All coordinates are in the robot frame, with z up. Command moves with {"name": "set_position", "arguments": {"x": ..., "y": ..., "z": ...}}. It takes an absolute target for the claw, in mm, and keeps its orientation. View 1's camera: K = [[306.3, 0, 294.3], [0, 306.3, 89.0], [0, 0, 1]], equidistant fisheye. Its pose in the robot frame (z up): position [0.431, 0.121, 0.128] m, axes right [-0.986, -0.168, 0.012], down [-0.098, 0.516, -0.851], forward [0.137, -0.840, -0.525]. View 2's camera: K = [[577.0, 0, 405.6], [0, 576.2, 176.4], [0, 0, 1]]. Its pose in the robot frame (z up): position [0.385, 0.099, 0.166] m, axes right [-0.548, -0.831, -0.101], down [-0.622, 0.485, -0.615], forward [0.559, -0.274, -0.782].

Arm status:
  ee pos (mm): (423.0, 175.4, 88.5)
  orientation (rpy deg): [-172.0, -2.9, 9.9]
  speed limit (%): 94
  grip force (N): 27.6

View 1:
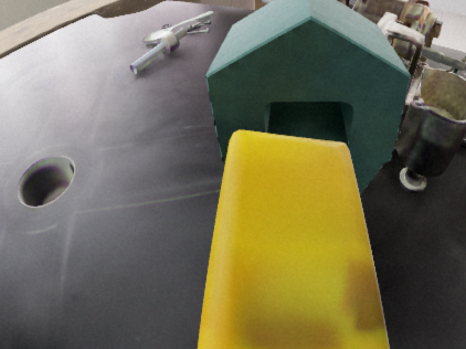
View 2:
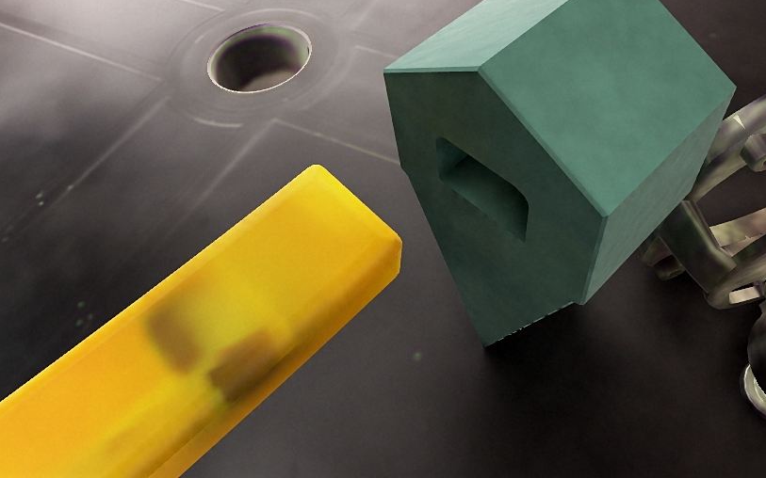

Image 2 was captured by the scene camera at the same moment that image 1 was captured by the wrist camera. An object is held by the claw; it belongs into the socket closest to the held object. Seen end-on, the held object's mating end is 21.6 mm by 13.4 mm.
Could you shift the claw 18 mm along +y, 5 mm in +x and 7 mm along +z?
{"name": "set_position", "arguments": {"x": 428.0, "y": 193.4, "z": 95.5}}
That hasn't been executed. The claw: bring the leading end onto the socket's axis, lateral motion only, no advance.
{"name": "set_position", "arguments": {"x": 418.1, "y": 174.6, "z": 78.2}}
